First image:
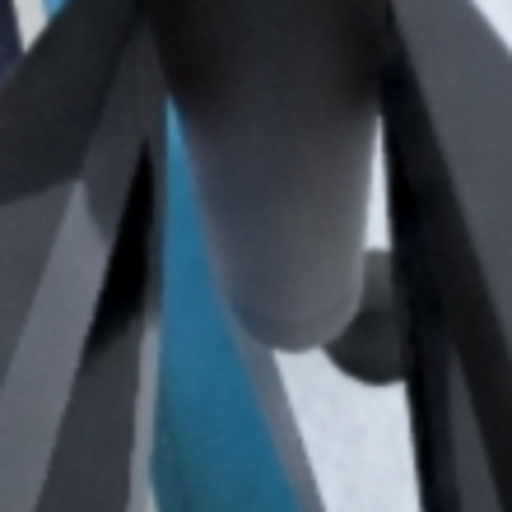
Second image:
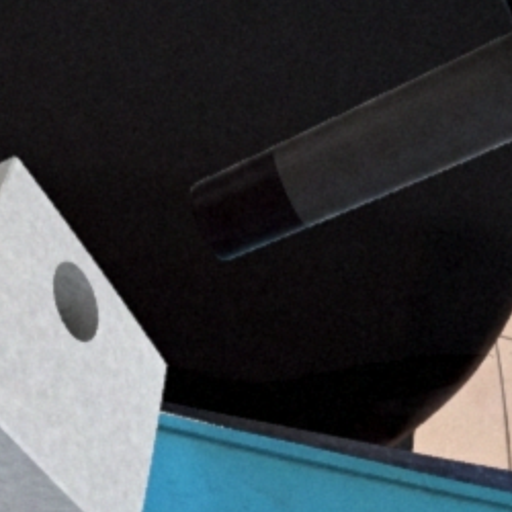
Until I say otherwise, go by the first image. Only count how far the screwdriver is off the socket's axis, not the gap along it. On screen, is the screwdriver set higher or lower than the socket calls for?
lower

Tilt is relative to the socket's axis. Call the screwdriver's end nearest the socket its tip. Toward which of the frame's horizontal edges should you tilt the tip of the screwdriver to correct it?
Toward the bottom edge

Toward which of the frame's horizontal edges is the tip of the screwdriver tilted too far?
Toward the top edge

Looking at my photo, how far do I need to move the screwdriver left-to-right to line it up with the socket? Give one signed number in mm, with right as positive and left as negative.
+10.6 mm

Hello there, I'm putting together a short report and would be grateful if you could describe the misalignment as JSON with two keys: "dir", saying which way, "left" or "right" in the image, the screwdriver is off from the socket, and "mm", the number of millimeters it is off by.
{"dir": "left", "mm": 10.6}

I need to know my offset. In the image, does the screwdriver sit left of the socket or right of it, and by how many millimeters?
Left of it, 10.6 mm
